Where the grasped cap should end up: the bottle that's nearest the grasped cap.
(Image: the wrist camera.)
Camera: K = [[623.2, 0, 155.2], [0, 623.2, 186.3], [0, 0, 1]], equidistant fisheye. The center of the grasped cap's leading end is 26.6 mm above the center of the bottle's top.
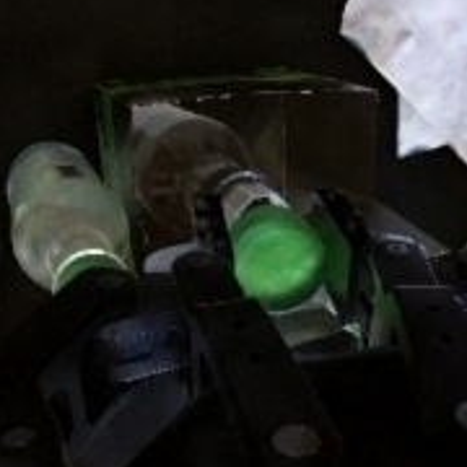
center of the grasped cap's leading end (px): (268, 249)
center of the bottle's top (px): (262, 222)
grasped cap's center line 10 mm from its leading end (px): (275, 261)
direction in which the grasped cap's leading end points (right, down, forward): [0.01, -0.22, 0.97]
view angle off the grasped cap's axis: 21 deg
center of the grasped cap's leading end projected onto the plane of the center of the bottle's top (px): (233, 221)
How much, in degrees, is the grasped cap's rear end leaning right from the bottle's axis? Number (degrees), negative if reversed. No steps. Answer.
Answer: -15
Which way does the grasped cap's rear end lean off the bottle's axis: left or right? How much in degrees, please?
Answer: 15 deg left
